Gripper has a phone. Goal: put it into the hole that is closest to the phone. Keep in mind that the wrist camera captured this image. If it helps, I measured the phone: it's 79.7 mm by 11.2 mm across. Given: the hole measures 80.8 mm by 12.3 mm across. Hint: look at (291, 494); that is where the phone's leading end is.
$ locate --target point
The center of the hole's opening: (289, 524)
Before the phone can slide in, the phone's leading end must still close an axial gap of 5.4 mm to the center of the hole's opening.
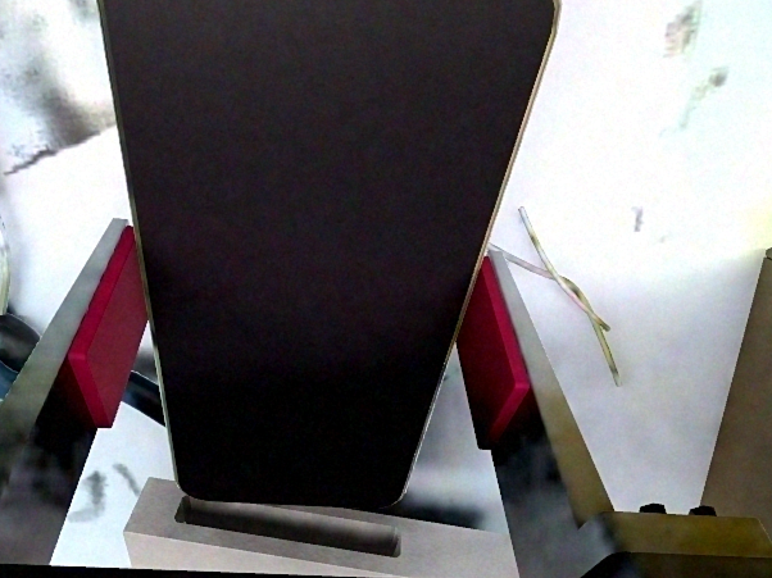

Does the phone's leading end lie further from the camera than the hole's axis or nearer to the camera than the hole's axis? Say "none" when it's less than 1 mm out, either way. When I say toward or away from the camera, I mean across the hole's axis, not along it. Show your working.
Leading end at (291, 494), hole at (289, 524)
Gap along the axis ≈ 5.4 mm
Pushed straight in, it lands at (290, 503)
Its miss has a component of 21.5 px further from the camera
Scale that way ≈ 2.4 px/mm
Offset = 21.5 / 2.4 = 9.0 mm
Answer: further
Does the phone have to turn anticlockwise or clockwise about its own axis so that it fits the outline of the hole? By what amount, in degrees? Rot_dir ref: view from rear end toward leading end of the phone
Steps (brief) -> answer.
Across its leading end, its midline runs from (196, 490) to (383, 499)
Matched to the hole, that would run from (199, 480) to (383, 509)
So it's rolled about 7° anticlockwise
Answer: 7 deg clockwise
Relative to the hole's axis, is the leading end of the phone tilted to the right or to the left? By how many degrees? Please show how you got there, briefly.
Leading end at (291, 494)
50 mm back along its center line: (299, 399)
If it were straight, that would be at (301, 397)
The difference has a component of 1.7 px to the left
At about 3.31 px/mm, that's 1.7 / 3.31 = 0.5 mm
Its rear end leans asin(0.5 / 50) = 1° that way, so its leading end points to the right
Answer: 1 deg right
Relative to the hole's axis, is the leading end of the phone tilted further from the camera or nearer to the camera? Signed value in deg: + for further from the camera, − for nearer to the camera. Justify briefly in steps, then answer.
If it were straight, the phone would be seen about 35° from end-on
It's seen about 34° from end-on
Its rear end leans 35 - 34 = 1° nearer to the camera, so its leading end points further from the camera
Answer: 1
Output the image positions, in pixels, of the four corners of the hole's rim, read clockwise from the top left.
(184, 492), (401, 527), (400, 558), (172, 521)
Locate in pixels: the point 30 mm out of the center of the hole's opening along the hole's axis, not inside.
(294, 473)
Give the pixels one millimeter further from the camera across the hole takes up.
2.5
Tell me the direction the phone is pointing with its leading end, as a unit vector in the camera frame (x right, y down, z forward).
[-0.10, 0.74, 0.66]
